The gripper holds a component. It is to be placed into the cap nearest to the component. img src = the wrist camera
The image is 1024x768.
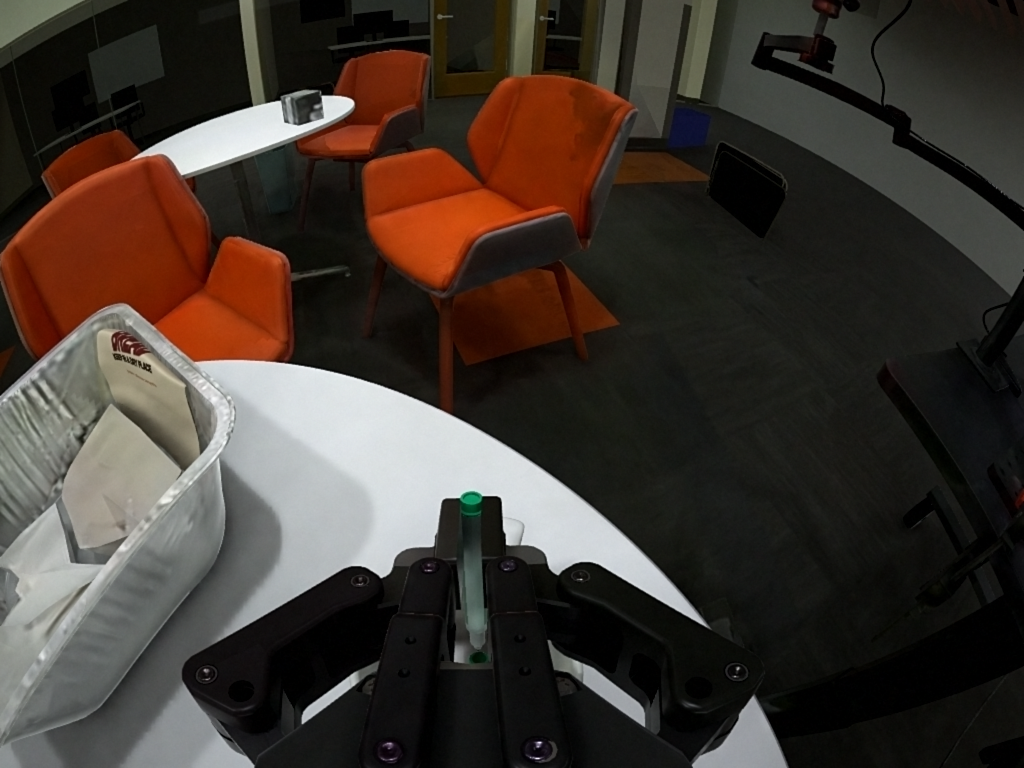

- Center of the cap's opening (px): (479,658)
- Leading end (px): (478,650)
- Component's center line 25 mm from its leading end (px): (476,620)
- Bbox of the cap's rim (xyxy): [471, 653, 486, 664]
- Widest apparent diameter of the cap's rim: 15 px
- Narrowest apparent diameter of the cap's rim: 11 px
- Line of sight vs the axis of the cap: 40°
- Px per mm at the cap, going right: 2.1
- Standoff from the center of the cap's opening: 4.0 mm
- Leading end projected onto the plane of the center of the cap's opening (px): (478,655)
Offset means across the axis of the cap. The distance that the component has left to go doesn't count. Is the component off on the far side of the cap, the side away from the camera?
Yes
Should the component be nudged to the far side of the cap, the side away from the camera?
No
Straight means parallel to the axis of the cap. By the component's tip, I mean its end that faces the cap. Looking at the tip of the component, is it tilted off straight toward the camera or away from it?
Away
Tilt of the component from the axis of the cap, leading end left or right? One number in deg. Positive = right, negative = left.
0
